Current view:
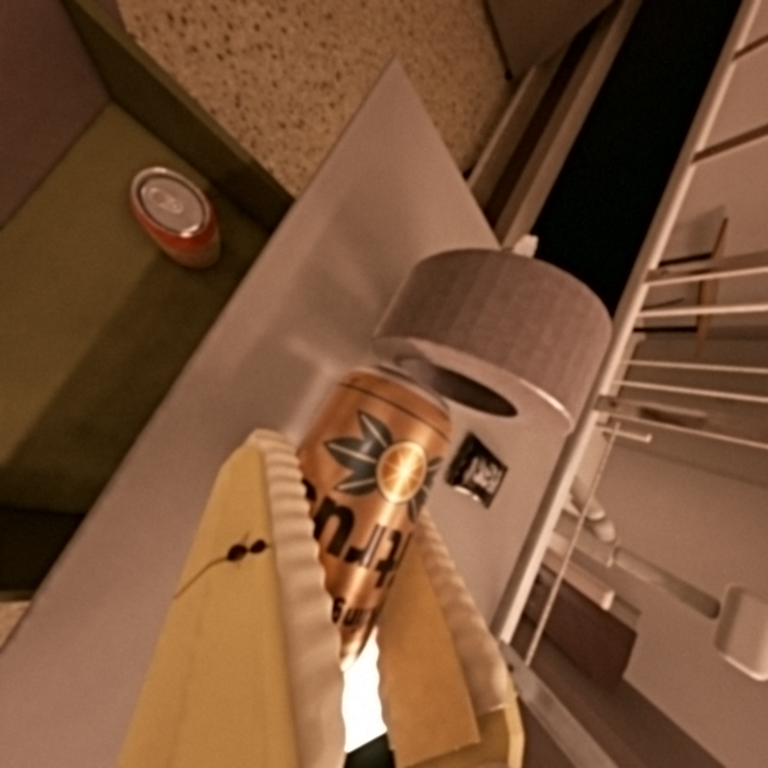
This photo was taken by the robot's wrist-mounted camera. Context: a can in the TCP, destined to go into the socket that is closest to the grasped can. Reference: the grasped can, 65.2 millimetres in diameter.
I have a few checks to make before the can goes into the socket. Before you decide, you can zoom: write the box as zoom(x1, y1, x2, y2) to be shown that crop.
zoom(190, 220, 630, 660)
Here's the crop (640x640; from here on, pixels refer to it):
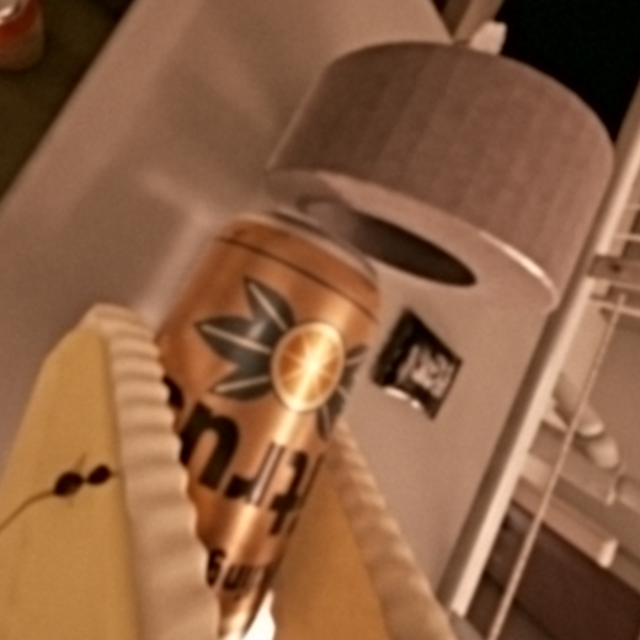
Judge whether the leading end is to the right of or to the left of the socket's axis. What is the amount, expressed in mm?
left, 24.5 mm
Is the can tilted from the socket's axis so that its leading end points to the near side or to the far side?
far side
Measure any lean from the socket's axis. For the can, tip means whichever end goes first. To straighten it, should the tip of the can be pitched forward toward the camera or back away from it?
The tip should be pitched forward toward the camera.
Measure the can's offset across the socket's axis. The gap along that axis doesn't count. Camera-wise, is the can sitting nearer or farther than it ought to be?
nearer
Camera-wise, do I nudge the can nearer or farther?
farther
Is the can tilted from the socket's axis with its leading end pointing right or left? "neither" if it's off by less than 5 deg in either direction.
neither
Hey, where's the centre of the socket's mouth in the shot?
(383, 247)
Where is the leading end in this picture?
(309, 248)
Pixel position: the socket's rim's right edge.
(468, 287)
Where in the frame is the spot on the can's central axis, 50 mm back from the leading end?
(244, 377)
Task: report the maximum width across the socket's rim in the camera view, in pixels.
184 px
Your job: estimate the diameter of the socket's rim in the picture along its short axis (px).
42 px
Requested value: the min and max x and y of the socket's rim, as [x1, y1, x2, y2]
[307, 203, 477, 287]
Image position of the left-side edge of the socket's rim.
(307, 210)
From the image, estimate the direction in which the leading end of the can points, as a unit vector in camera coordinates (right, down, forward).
[0.46, -0.85, 0.27]
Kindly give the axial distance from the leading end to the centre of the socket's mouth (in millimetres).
14.1 mm
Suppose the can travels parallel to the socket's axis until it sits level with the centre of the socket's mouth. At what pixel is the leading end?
(326, 215)
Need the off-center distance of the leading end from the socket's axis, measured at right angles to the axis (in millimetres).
25.5 mm
